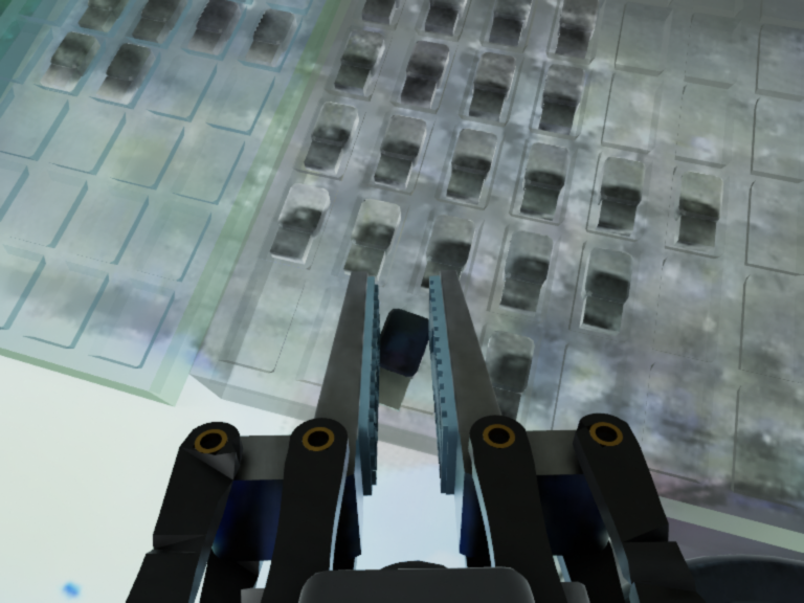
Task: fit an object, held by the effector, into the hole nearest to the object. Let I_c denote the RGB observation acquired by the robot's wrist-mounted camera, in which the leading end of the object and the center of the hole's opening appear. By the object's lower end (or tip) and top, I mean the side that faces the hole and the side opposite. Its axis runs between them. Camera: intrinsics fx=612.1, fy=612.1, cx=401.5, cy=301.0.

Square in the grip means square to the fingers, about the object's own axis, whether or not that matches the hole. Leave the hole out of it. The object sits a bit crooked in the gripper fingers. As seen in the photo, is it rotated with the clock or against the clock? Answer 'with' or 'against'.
with
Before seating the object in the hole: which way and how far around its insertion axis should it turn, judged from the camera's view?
counterclockwise 5°
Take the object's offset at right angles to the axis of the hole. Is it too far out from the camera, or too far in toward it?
Too far in toward the camera, 3.2 mm.
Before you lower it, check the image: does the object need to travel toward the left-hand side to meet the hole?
No
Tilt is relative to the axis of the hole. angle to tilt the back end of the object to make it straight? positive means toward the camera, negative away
-6°
